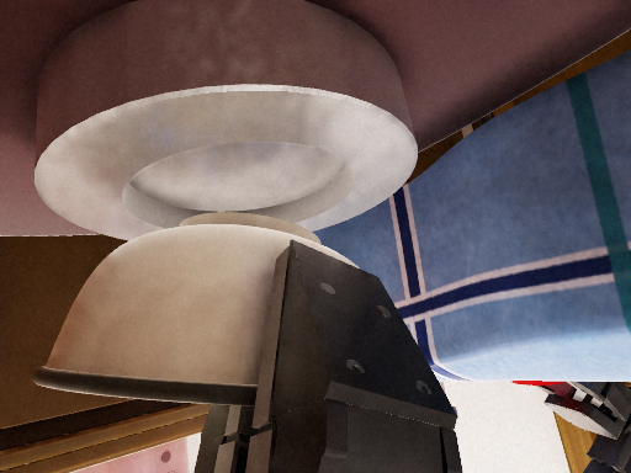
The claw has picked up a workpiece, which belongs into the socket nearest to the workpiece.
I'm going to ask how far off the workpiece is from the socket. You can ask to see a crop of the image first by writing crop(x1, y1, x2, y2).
crop(30, 80, 410, 460)
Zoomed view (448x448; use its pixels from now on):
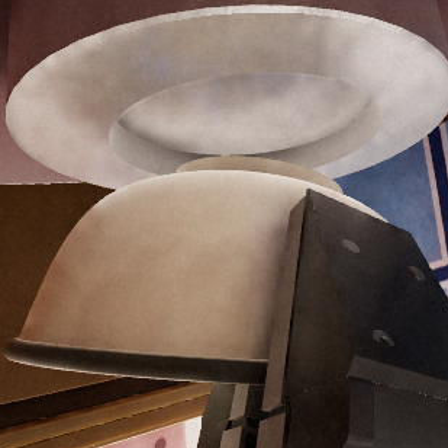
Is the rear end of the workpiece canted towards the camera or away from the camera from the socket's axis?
towards
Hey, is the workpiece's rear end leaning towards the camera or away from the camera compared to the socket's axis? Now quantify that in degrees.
towards, 3°
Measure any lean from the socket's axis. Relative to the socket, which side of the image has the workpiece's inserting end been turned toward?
Right
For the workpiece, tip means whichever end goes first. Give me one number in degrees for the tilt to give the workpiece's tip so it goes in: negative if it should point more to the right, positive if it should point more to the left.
+13°
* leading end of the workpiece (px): [261, 188]
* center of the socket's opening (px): [255, 140]
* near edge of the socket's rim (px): [246, 72]
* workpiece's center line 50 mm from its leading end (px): [239, 361]
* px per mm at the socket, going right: 3.2
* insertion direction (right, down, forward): [-0.16, -0.95, 0.26]
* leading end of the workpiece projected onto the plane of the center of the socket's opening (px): [255, 142]
